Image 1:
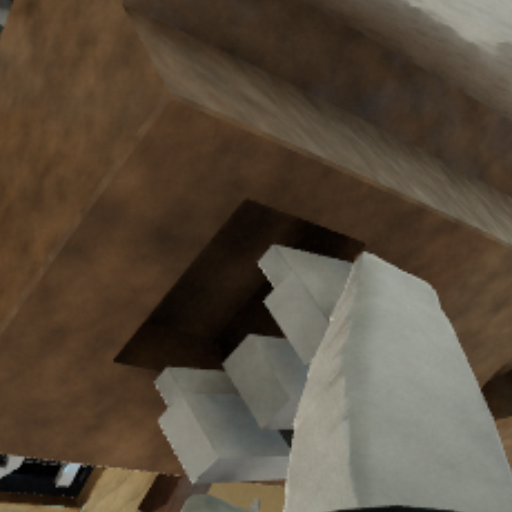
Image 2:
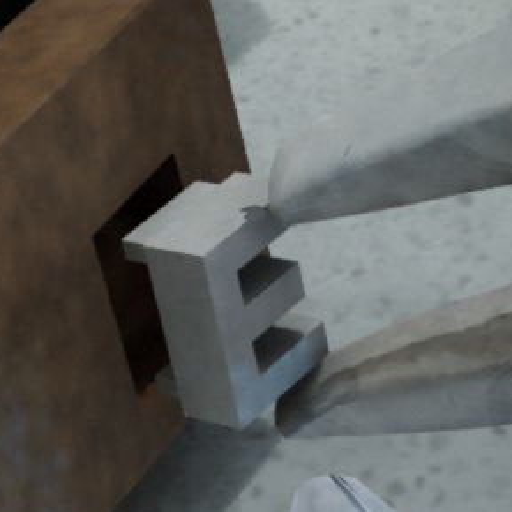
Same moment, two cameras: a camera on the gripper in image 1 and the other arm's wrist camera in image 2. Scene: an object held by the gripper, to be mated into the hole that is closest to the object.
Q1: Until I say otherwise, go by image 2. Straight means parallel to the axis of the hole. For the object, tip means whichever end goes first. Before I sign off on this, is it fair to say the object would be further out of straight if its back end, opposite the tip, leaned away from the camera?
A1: No
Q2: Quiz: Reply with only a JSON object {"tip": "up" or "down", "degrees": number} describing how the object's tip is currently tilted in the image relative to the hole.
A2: {"tip": "up", "degrees": 6}
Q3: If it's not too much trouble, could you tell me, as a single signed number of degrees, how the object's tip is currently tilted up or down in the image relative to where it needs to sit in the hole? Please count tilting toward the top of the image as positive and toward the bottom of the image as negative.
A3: +6°
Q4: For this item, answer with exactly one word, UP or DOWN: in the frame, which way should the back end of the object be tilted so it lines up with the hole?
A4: UP
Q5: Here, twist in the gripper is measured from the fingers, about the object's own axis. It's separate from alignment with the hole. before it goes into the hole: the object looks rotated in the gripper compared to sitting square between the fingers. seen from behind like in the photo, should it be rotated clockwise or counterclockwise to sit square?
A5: counterclockwise
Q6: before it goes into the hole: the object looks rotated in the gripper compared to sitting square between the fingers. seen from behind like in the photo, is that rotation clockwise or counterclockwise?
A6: clockwise
